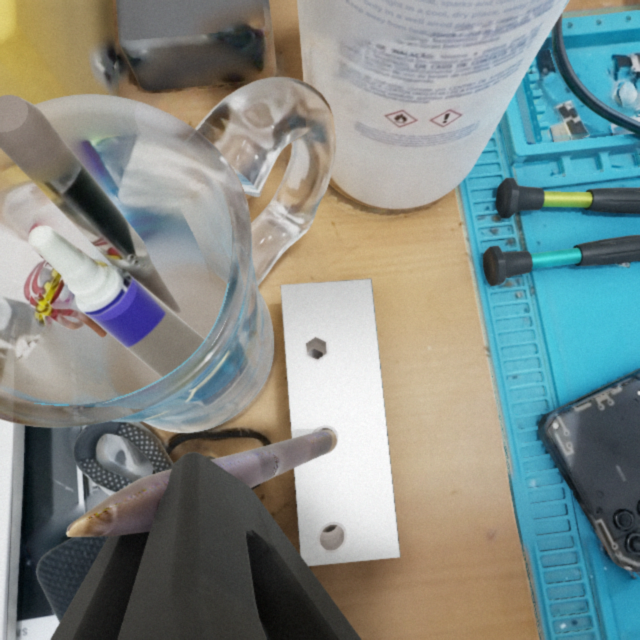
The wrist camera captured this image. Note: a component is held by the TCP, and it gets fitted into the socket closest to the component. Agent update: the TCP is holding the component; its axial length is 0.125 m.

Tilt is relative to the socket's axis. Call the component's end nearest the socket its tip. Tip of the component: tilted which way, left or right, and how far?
15° to the right

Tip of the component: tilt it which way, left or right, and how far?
15° to the left

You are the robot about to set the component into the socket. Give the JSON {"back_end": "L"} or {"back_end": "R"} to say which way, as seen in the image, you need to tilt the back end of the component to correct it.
{"back_end": "R"}

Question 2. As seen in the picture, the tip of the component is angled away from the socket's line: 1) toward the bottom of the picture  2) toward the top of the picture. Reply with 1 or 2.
2

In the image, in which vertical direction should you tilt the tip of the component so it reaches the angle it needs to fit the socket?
Down
